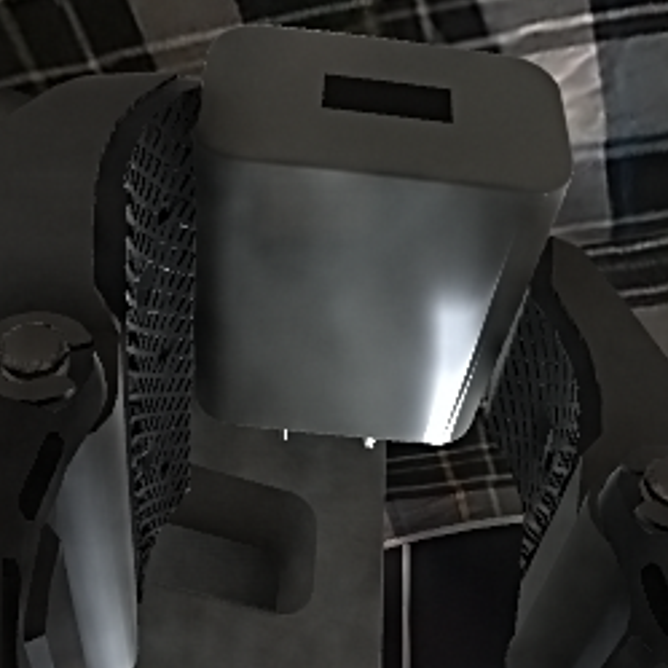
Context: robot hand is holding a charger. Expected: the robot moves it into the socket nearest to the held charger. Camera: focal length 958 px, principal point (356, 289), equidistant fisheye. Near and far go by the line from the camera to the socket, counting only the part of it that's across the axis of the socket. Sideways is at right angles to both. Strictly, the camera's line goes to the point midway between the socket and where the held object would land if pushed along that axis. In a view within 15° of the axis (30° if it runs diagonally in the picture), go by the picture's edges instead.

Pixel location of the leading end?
(325, 429)

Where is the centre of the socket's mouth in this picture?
(195, 526)

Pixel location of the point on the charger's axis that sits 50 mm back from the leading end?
(369, 194)

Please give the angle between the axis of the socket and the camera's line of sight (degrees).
34°

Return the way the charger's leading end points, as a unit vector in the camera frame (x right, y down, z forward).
[-0.12, 0.62, 0.77]

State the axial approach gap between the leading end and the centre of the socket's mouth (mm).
16.1 mm

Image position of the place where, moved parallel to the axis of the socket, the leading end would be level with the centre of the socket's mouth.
(288, 486)

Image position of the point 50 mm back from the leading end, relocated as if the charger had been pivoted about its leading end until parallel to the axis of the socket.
(482, 180)

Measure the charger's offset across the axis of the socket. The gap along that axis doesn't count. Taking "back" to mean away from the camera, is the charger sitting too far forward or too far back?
too far back

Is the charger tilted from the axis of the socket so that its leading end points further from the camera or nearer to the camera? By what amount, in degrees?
further, 13°

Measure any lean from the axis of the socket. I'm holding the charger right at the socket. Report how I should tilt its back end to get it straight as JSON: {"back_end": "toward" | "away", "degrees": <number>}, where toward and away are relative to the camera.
{"back_end": "away", "degrees": 13}

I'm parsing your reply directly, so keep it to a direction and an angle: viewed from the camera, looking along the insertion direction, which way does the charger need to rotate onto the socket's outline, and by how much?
clockwise 2°

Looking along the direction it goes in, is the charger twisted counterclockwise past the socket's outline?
Yes.

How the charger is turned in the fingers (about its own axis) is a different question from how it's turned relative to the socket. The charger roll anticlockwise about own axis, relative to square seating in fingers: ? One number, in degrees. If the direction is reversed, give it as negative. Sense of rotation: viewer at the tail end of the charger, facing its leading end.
1
